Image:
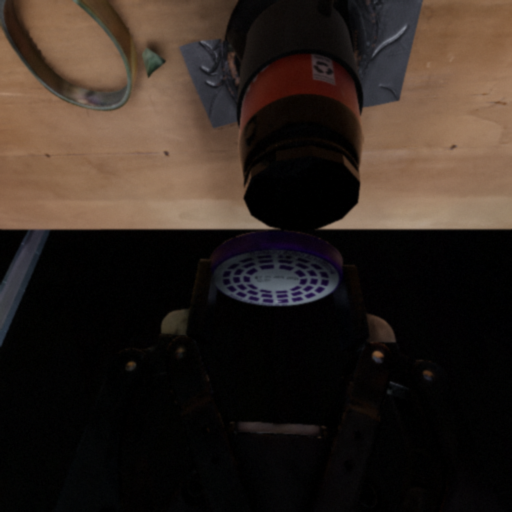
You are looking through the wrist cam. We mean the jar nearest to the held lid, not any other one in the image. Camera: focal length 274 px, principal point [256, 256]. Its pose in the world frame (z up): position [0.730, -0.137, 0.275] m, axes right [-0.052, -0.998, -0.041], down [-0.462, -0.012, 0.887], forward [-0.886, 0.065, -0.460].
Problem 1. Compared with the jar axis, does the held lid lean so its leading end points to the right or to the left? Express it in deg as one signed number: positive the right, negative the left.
-1
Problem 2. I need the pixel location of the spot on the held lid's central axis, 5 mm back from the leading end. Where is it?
[275, 276]
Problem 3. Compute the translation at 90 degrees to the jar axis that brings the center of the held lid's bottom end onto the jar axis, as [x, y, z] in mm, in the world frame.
[12.6, -13.0, 0.0]
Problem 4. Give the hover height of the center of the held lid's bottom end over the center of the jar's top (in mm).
33.8
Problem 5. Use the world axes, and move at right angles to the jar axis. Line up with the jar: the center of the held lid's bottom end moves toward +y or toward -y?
-y
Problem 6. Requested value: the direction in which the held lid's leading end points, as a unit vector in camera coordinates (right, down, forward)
[0.04, -0.86, 0.51]
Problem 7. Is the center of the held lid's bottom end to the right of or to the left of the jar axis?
left
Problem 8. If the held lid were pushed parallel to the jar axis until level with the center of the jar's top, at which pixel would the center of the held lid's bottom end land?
[275, 214]
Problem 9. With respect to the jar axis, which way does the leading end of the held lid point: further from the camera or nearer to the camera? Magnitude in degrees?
3 degrees further
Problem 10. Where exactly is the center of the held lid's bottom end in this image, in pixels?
[275, 268]
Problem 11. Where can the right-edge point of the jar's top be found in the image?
[359, 198]
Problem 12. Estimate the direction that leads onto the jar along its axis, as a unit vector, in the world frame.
[0.00, 0.00, -1.00]
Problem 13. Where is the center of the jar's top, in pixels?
[300, 200]
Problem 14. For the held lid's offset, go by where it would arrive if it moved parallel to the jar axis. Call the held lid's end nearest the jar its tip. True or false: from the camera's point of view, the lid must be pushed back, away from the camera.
False
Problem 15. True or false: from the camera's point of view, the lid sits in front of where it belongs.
False
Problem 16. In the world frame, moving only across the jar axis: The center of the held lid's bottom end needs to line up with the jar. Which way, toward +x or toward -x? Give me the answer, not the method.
+x
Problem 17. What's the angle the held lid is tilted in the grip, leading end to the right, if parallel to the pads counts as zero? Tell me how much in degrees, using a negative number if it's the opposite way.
0
